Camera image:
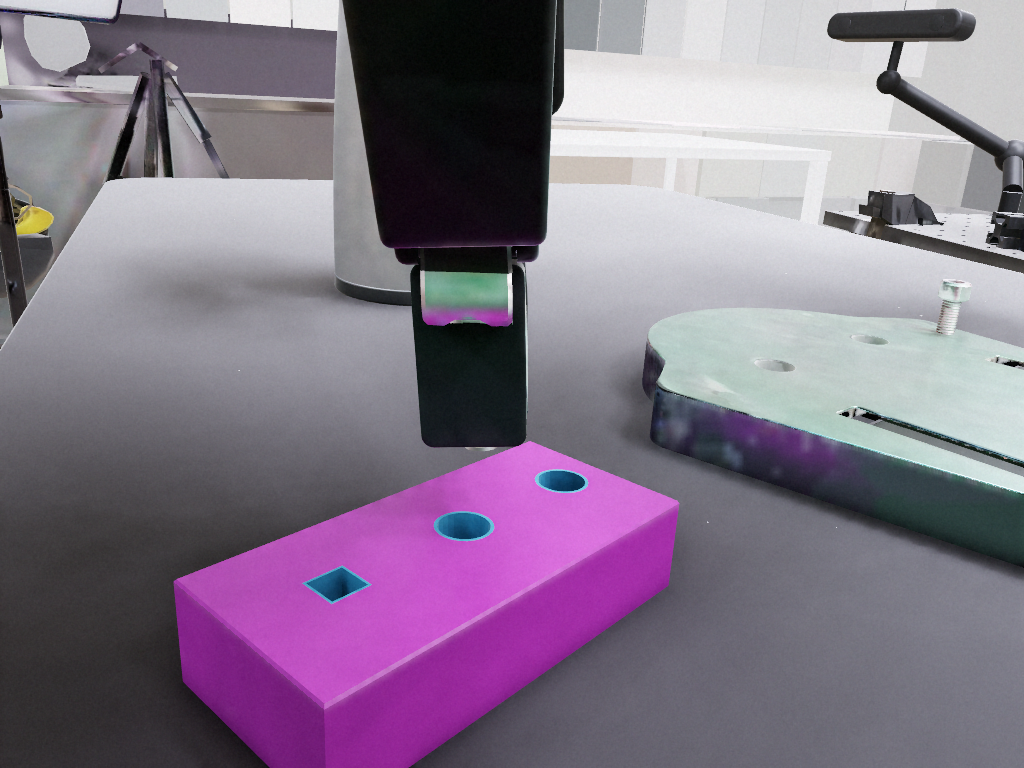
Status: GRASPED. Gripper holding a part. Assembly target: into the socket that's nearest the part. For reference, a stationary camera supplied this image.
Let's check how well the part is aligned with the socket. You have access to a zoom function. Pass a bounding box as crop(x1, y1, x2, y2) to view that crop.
crop(360, 390, 550, 580)
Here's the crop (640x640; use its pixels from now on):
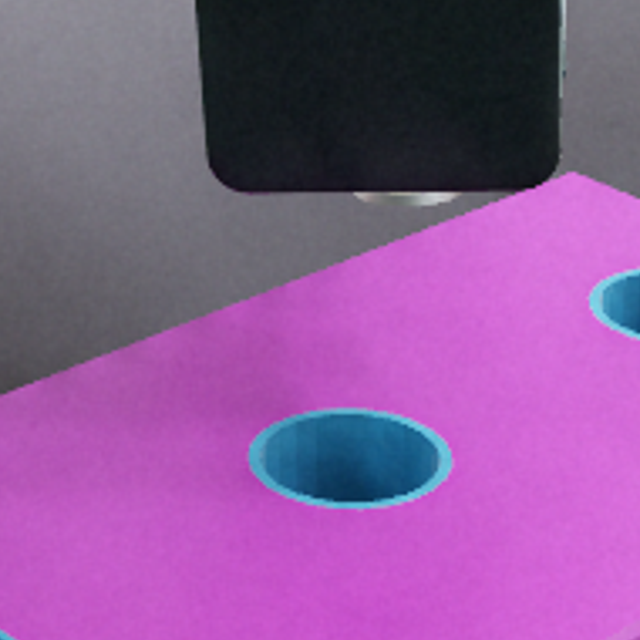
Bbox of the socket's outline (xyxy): [259, 413, 440, 502]
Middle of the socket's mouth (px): [350, 457]
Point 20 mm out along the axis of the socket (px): [361, 173]
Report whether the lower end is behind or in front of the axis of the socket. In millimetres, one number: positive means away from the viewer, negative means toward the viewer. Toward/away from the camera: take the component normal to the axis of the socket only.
+6.5
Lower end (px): [410, 182]
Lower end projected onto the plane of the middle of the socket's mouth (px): [400, 411]
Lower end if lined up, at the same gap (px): [359, 221]
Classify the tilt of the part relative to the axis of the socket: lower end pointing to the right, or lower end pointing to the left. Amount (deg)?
5 deg right
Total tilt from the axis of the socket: 5 deg
